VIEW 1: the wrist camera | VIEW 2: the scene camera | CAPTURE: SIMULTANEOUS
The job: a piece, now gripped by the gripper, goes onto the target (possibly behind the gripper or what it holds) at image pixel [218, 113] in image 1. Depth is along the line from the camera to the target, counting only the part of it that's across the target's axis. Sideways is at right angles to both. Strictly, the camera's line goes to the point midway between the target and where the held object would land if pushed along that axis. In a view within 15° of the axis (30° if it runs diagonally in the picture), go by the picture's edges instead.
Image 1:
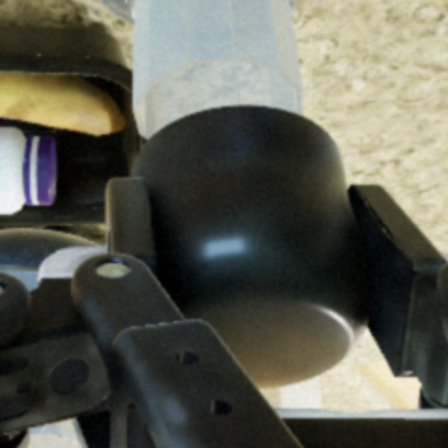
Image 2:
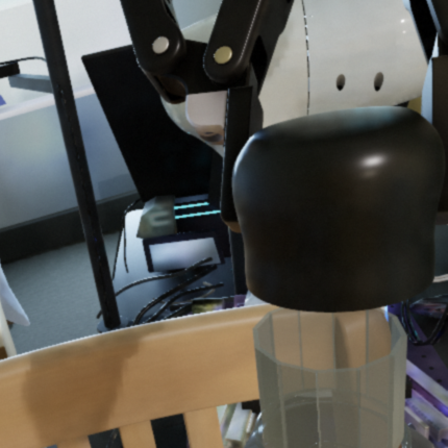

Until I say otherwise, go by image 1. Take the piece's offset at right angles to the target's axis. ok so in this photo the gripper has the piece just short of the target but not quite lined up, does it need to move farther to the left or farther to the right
farther to the left

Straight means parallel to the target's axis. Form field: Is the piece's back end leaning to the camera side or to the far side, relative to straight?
The back end leans 4.4° to the camera side.
